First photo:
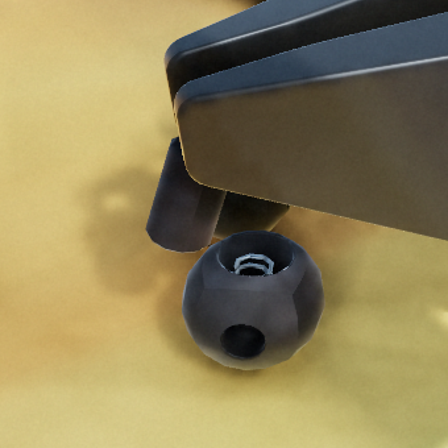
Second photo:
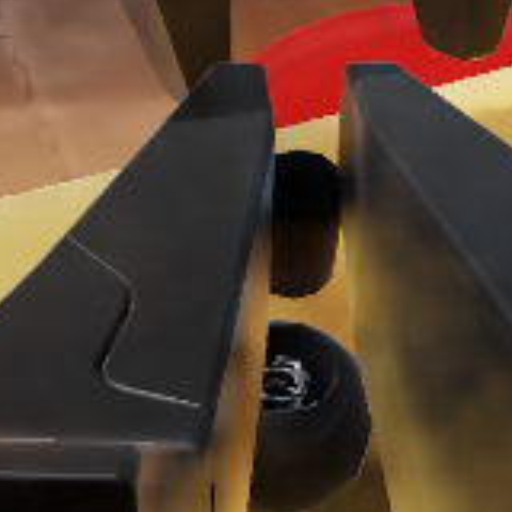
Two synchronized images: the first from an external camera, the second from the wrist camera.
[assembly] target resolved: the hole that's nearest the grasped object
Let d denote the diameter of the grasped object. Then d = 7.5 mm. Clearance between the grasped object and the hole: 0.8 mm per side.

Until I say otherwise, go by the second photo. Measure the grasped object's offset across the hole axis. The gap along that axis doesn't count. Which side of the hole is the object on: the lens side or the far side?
the far side

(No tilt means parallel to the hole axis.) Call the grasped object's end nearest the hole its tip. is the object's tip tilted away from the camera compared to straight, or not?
yes

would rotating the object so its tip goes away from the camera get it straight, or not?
no

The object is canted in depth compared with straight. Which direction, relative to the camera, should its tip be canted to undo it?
Toward the camera
